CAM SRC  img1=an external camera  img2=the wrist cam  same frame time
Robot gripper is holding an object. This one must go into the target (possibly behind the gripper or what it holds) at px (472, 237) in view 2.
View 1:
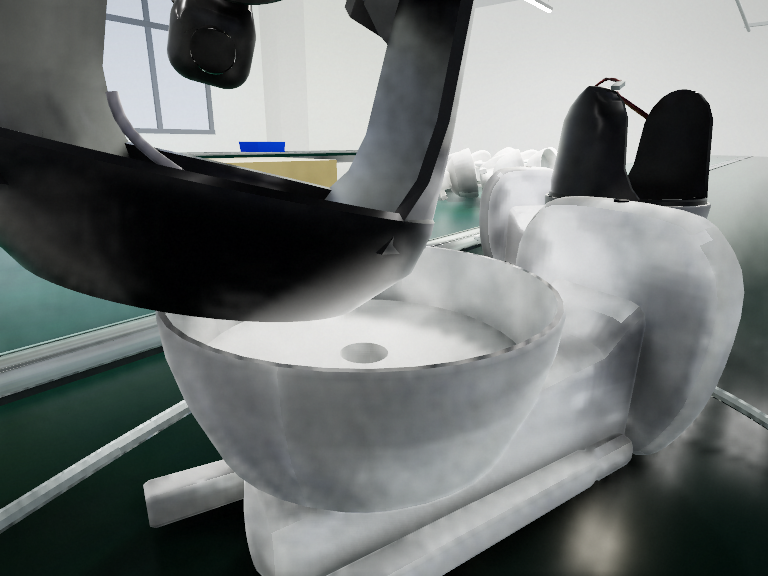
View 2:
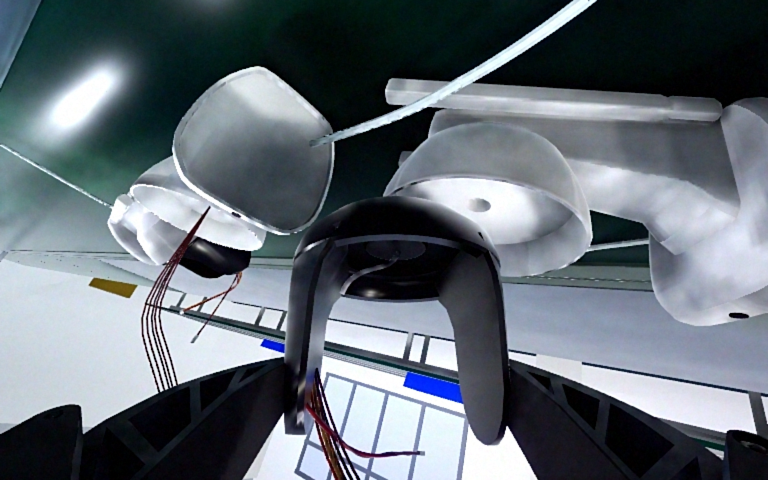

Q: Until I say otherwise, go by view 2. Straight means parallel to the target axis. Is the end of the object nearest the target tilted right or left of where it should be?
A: left
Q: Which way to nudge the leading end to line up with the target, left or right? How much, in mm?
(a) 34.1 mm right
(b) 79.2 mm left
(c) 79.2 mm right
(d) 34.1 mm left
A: a
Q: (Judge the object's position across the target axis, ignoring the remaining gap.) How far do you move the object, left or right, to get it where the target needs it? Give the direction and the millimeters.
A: 34.1 mm right
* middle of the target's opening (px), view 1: (364, 286)
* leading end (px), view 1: (208, 268)
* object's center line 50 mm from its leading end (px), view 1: (249, 9)
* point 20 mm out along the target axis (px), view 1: (363, 201)
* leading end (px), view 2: (395, 235)
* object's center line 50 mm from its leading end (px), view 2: (394, 350)
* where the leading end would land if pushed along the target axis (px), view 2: (399, 220)
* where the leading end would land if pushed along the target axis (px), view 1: (212, 303)
